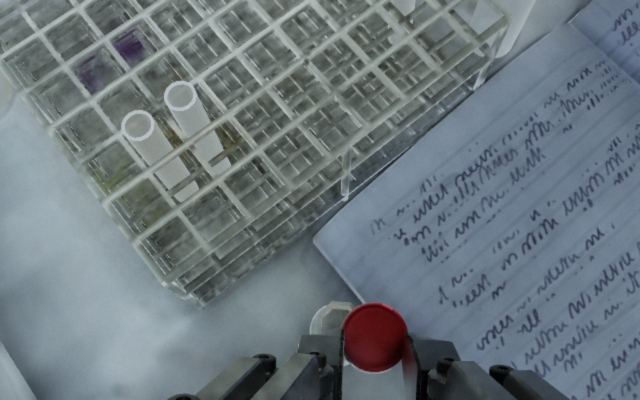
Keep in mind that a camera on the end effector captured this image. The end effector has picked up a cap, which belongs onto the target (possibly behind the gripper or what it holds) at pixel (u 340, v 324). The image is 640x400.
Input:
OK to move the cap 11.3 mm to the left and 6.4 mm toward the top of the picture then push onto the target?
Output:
No. Swing the cap's rear end 2° to the right, pivoting on its lower end. Then make that move, and slide it straight on.
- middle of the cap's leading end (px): [372, 340]
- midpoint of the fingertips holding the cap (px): [372, 336]
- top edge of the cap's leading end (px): [372, 307]
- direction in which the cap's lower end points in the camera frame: [0.05, 0.30, 0.95]
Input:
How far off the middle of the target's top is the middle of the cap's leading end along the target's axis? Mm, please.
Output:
Unclear when looking along the axis: roughly 0 to 24 mm. A side view would settle it.
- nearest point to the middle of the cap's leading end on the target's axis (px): [340, 322]
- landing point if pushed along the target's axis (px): [371, 342]
